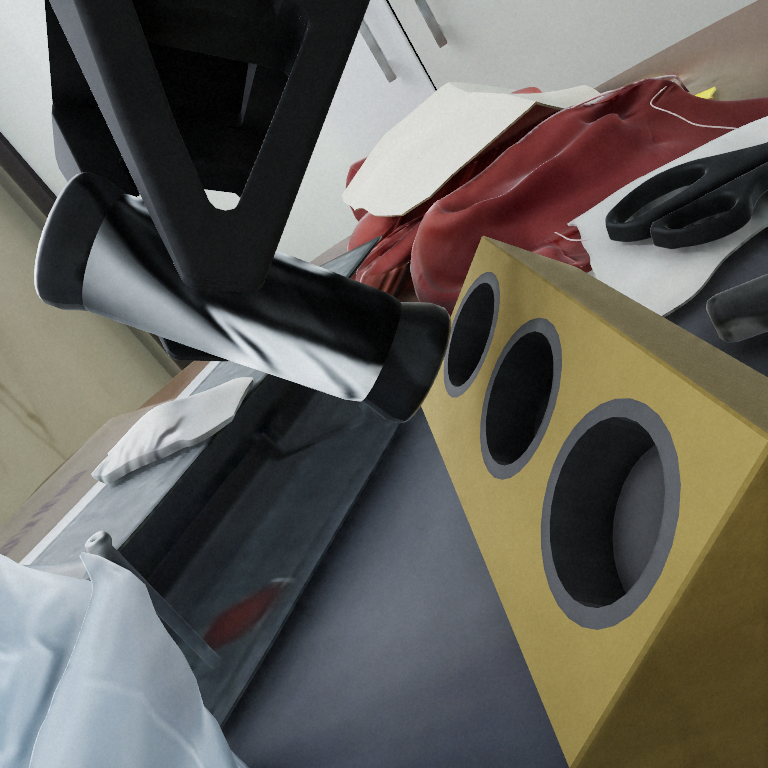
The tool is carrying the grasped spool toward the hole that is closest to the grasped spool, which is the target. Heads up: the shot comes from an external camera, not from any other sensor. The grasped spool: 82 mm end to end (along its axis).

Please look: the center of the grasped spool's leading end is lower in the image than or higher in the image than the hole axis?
higher
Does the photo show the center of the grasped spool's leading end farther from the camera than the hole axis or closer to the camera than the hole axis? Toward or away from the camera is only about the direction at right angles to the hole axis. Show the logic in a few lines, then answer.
Leading end at [425, 366], hole at [516, 397]
Gap along the axis ≈ 21.4 mm
Pushed straight in, it lands at [507, 389]
Its miss has a component of 11.2 px farther from the camera
Scale that way ≈ 1.77 px/mm
Offset = 11.2 / 1.77 = 6.3 mm
Answer: farther
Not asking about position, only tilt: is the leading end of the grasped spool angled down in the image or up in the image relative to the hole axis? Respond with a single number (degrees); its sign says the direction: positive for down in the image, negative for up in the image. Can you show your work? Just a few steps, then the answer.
Leading end at [425, 366]
50 mm back along its center line: [216, 290]
If it were straight, that would be at [212, 306]
The difference has a component of 16.7 px up in the image
At about 4.63 px/mm, that's 16.7 / 4.63 = 3.6 mm
Its tail end leans asin(3.6 / 50) = 4° that way, so its leading end points down in the image
Answer: +4
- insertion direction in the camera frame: [0.94, 0.25, 0.23]
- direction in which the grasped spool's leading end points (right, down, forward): [0.92, 0.32, 0.24]
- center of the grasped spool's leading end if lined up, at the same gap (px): [431, 374]
